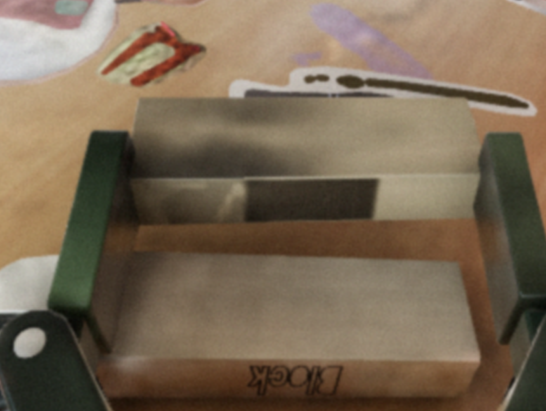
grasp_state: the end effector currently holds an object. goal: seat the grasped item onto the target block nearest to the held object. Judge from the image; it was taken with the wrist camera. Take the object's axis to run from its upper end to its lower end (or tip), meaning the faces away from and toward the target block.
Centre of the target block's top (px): (294, 304)
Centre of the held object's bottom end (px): (306, 180)
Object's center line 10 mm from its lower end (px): (309, 149)
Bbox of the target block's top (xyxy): [89, 247, 484, 363]
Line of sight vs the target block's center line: 35°
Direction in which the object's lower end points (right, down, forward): [-0.09, 0.76, 0.64]
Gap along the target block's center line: 6.2 mm
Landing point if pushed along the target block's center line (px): (303, 198)
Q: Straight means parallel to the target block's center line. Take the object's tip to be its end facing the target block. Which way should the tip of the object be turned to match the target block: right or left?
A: Left
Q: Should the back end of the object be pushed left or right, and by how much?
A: Right, 5°
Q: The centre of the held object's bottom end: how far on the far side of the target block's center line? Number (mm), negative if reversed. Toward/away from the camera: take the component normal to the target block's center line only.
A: 28.3
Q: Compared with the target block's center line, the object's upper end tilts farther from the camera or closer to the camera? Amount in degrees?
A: 2° closer
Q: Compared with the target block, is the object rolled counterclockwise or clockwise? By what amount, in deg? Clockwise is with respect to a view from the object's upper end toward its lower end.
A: 1° counterclockwise
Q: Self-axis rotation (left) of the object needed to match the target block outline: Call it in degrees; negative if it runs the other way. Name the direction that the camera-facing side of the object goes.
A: 1
